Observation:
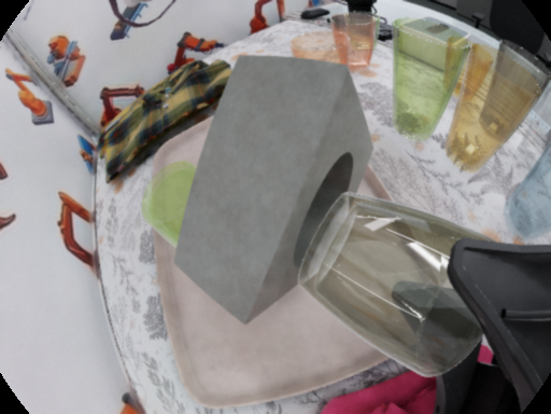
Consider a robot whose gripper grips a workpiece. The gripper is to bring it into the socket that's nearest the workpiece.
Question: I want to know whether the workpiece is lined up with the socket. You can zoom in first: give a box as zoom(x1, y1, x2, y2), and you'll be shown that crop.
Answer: zoom(190, 50, 510, 370)
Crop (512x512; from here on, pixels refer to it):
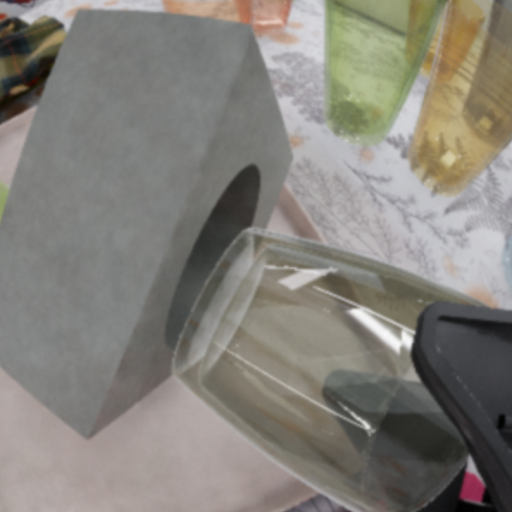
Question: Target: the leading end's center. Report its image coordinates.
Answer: [216, 304]
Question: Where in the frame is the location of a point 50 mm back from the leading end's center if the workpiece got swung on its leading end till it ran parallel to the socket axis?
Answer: [353, 373]
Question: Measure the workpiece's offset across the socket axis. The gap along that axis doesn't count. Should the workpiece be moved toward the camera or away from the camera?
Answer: away from the camera
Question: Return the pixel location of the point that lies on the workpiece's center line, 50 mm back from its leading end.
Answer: [354, 373]
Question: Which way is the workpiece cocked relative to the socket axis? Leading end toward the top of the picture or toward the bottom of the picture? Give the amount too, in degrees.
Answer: 0 degrees
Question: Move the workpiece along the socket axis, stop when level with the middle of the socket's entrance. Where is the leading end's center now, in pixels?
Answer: [197, 294]
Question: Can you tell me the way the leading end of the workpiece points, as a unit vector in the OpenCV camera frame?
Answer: [-0.80, -0.40, 0.45]
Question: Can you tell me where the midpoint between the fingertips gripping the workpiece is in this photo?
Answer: [357, 394]
